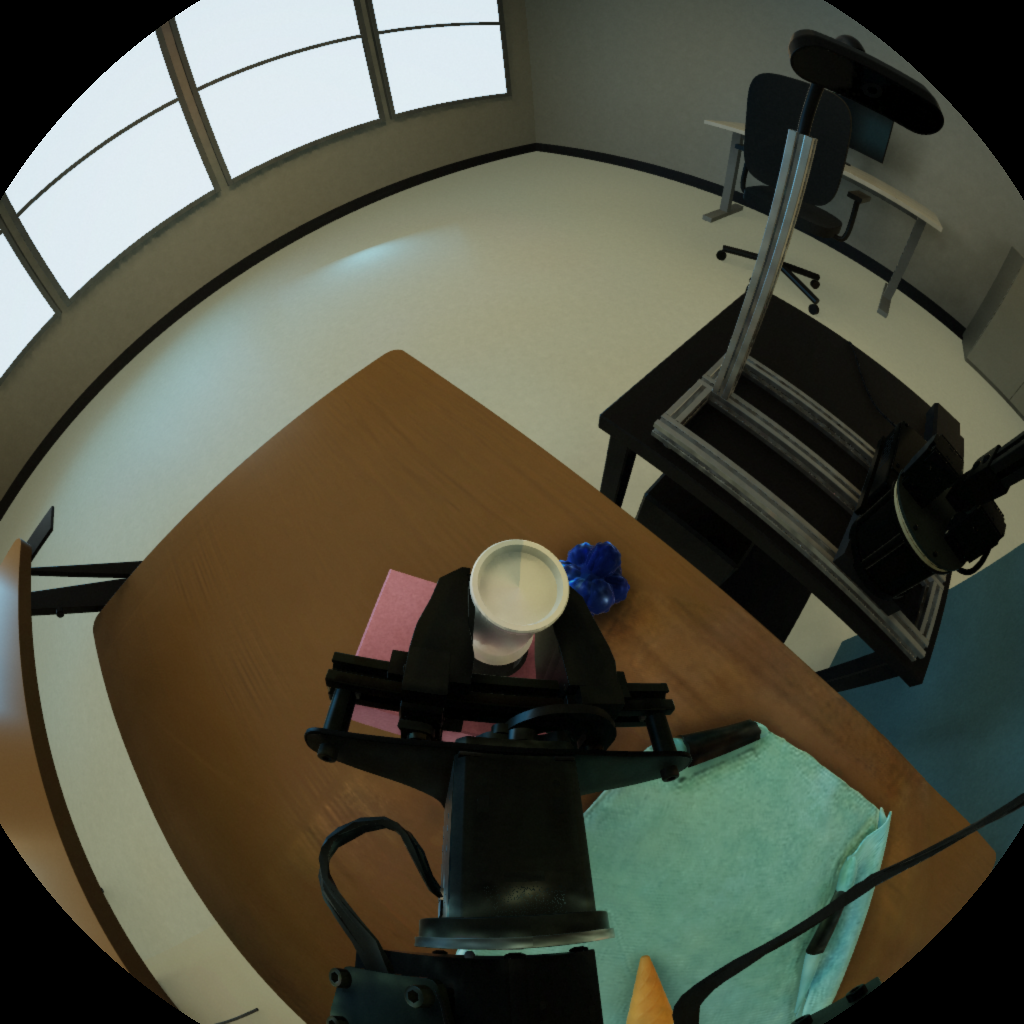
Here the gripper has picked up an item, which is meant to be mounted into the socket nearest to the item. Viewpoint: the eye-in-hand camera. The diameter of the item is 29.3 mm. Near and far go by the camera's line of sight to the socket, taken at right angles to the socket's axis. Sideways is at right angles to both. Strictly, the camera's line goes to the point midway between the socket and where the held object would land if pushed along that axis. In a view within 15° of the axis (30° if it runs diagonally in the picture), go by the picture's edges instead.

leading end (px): (496, 629)
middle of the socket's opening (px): (489, 641)
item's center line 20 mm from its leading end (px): (504, 614)
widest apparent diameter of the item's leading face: 74 px
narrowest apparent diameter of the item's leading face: 70 px
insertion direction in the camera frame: [-0.28, 0.69, 0.66]
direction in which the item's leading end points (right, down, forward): [-0.18, 0.52, 0.84]
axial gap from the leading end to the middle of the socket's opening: 10.2 mm
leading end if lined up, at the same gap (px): (495, 630)
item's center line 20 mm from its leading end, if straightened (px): (510, 602)
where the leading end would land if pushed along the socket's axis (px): (490, 640)
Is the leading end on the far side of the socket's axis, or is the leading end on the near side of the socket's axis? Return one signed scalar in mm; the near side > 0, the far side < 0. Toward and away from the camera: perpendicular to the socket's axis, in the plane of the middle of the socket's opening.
-0.5
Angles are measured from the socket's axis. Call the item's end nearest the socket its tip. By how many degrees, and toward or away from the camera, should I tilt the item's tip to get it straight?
15 degrees, toward the camera.
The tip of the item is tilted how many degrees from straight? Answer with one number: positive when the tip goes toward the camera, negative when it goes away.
-15°
